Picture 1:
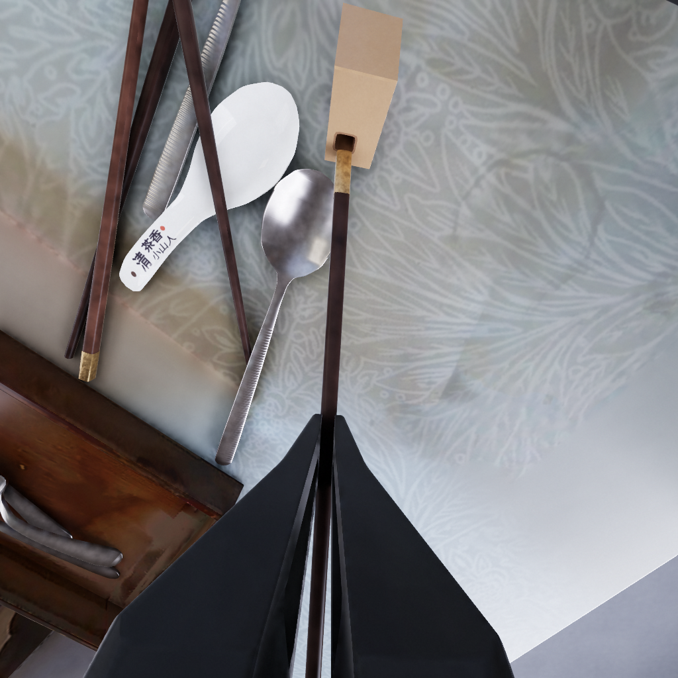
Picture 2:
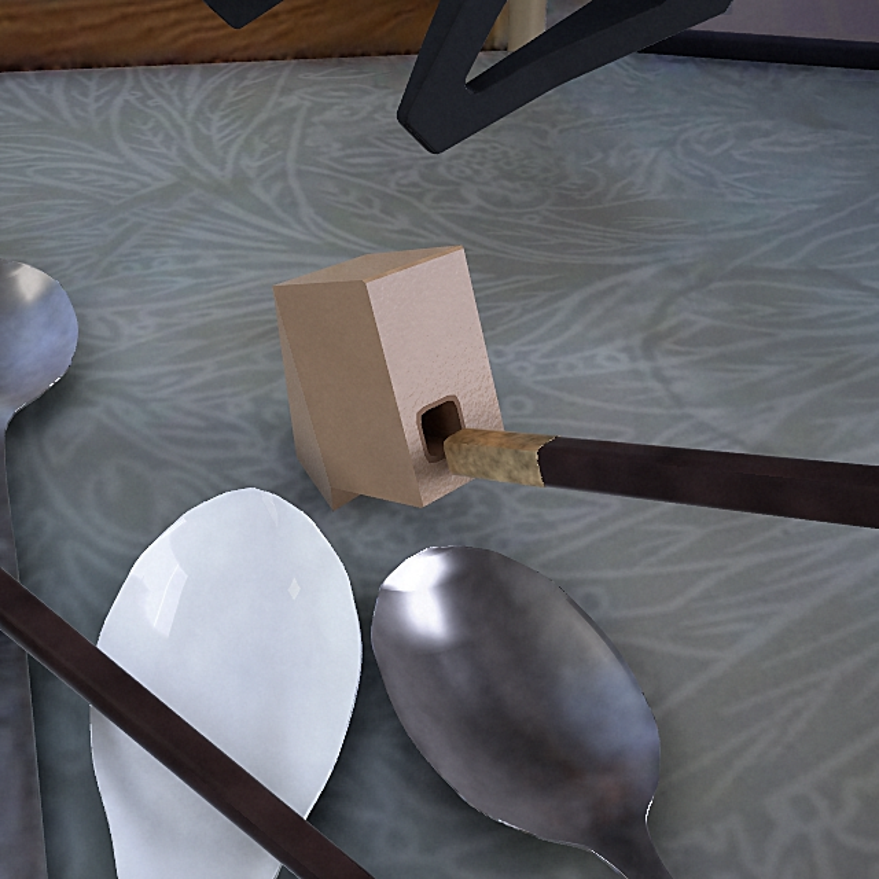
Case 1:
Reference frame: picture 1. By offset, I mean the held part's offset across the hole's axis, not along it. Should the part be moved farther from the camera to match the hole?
No

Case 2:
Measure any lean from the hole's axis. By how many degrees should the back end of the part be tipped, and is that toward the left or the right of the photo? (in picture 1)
3°, toward the left.

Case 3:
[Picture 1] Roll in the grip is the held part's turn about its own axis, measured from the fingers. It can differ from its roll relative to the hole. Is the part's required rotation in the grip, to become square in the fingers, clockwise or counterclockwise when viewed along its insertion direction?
Counterclockwise

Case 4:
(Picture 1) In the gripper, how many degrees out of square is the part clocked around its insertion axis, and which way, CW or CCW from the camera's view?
6° CW
